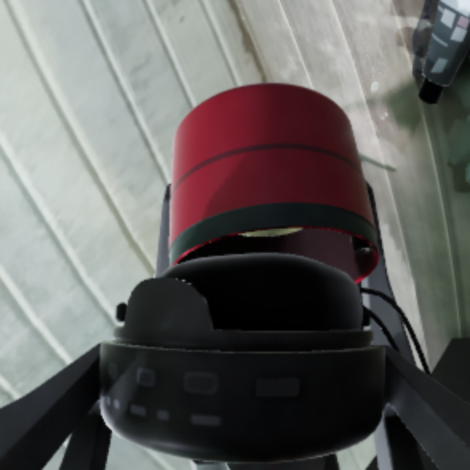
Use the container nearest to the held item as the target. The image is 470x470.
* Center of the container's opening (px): (275,274)
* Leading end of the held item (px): (260,260)
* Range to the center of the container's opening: 14.2 cm
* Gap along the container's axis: 7.1 mm
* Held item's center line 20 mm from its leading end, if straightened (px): (265,339)

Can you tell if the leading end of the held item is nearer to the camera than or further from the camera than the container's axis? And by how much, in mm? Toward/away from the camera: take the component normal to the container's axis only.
28.7 mm nearer

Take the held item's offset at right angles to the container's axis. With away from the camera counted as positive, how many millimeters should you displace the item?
28.7 mm

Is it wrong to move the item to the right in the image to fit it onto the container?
No

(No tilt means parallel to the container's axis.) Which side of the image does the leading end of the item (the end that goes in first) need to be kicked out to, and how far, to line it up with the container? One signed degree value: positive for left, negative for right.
5°

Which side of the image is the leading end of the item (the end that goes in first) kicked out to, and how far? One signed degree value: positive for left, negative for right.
-5°

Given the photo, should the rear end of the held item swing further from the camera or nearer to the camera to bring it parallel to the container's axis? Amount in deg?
14° nearer

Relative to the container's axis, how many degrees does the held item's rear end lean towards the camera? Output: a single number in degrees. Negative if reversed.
-14
